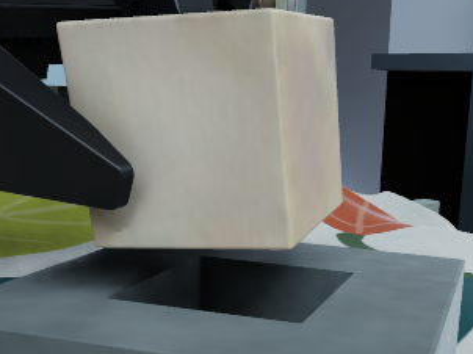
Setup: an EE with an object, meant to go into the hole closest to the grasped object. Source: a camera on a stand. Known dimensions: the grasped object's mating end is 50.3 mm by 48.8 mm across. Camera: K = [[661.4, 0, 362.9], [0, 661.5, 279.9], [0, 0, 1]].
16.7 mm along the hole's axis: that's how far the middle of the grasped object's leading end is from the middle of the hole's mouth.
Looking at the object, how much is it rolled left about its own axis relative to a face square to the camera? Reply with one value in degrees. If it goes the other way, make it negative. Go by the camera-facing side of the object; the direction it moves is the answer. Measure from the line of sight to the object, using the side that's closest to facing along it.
23
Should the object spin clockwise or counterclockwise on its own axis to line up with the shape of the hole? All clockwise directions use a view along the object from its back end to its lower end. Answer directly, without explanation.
clockwise
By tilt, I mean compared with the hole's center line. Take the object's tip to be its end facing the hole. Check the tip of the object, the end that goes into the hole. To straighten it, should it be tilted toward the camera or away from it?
Toward the camera
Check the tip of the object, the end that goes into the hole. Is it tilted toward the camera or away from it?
Away from it
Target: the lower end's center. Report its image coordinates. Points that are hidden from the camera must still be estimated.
(231, 224)
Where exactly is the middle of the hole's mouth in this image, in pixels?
(242, 284)
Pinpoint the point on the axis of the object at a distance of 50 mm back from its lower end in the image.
(208, 22)
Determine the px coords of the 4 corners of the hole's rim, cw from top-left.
(106, 298), (197, 255), (354, 272), (304, 324)
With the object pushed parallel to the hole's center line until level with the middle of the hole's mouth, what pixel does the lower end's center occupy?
(231, 284)
